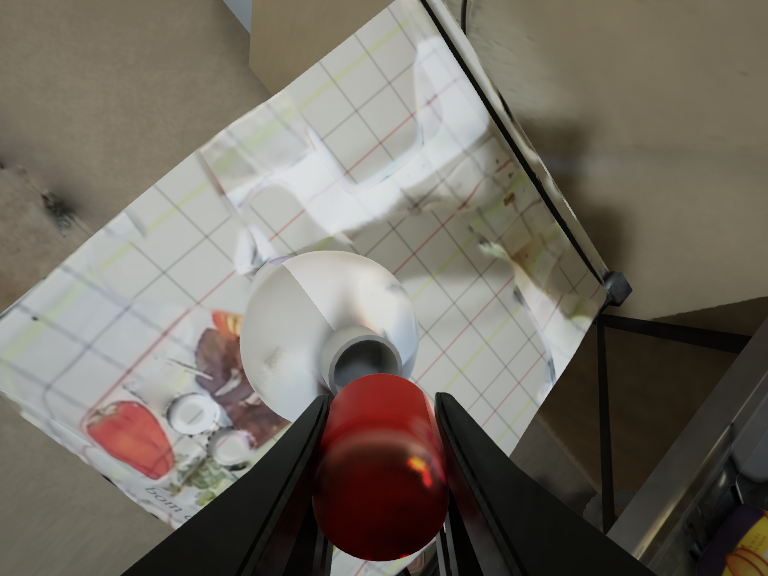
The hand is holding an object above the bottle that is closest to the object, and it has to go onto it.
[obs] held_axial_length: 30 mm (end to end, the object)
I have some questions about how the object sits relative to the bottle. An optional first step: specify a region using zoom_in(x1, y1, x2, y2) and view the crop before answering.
zoom_in(250, 300, 520, 570)
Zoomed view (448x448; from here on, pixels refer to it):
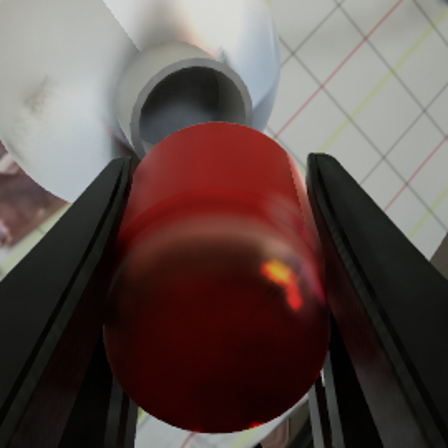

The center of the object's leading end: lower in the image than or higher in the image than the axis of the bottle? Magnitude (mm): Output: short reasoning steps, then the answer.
Leading end at (217, 202), bottle at (194, 120)
Gap along the axis ≈ 11.7 mm
Pushed straight on, it lands at (195, 173)
Its miss has a component of 53.5 px toward the bottom of the picture
Scale that way ≈ 5.54 px/mm
Offset = 53.5 / 5.54 = 9.7 mm
Final answer: Lower, 9.7 mm

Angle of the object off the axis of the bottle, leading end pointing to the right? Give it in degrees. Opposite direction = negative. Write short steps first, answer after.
Leading end at (217, 202)
30 mm back along its center line: (217, 346)
If it were straight, that would be at (307, 319)
The difference has a component of 85.8 px to the left
At about 8.6 px/mm, that's 85.8 / 8.6 = 10.0 mm
Its back end leans asin(10.0 / 30) = 19° that way, so its leading end points to the right
Final answer: 19

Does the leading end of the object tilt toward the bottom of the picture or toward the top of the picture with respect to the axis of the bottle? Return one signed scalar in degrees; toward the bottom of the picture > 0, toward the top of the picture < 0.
-4
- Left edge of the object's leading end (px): (128, 200)
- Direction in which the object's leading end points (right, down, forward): [-0.01, -0.16, 0.99]
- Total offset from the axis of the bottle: 9.7 mm
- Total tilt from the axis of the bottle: 20°
